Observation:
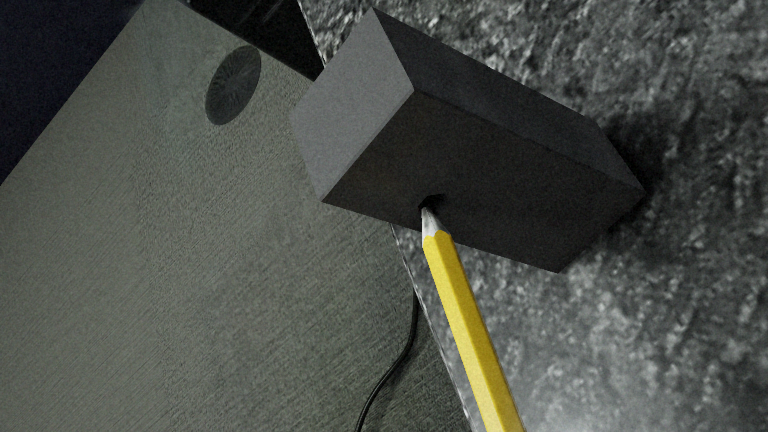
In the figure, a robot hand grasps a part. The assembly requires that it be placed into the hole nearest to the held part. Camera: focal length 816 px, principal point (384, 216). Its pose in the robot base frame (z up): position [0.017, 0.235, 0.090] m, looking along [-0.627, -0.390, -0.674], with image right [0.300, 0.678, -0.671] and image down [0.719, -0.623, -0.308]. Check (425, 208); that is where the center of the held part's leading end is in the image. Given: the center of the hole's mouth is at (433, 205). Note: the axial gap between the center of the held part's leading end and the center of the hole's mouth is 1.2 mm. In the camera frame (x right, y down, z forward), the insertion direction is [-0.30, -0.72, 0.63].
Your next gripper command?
Tilt the part's rear end 4 degrees to the right, pivoting on its leading end. Shift the part 2.1 mm to the right and 1.9 mm further from the camera. Then slide it straight in.

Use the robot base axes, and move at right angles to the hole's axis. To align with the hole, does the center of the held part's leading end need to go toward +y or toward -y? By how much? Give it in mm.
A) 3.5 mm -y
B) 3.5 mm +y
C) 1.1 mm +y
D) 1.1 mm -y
C

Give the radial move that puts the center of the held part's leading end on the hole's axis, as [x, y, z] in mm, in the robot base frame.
[0.0, 1.1, -2.7]

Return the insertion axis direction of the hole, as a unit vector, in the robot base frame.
[-1.00, 0.00, 0.00]

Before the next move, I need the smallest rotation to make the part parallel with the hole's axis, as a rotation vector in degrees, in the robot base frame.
[0, 3, 3]
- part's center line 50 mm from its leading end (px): (492, 391)
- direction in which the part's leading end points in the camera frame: [-0.23, -0.73, 0.64]
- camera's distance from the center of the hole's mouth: 19.6 cm
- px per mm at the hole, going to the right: 4.2
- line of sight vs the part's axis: 51 degrees
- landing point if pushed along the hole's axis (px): (423, 204)
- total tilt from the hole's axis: 4 degrees
